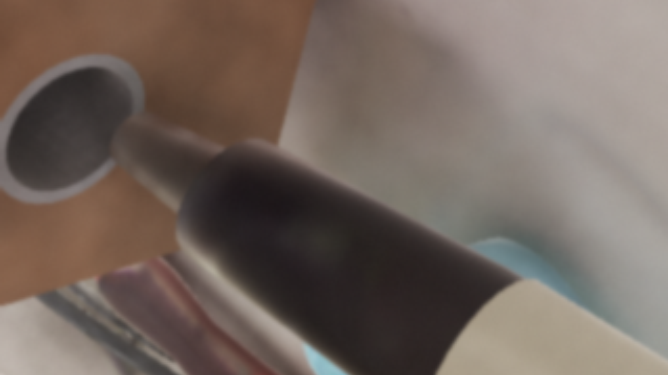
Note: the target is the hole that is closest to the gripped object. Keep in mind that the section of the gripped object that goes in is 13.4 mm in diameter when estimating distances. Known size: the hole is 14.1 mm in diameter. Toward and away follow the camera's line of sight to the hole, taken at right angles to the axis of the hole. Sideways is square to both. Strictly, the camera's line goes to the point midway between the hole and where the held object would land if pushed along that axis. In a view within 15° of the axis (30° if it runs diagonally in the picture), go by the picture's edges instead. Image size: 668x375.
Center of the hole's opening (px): [71, 129]
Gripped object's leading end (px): [134, 138]
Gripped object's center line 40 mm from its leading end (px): [445, 334]
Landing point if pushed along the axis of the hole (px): [102, 115]
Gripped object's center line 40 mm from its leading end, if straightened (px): [430, 348]

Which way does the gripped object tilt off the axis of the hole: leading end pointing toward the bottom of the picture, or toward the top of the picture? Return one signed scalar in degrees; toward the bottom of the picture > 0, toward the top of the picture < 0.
3

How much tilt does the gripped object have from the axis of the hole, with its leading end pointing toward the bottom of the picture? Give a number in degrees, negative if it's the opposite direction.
3

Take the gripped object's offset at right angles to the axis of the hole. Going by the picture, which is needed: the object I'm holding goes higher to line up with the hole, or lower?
lower

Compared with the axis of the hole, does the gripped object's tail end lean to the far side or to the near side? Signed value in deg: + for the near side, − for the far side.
-1

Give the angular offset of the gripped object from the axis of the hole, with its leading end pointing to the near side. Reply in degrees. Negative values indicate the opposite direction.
1

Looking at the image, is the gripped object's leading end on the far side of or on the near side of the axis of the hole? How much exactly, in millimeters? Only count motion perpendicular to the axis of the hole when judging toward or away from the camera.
Far side, 2.0 mm

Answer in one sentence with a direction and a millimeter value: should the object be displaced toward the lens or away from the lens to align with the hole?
It should be displaced 2.0 mm toward the lens.
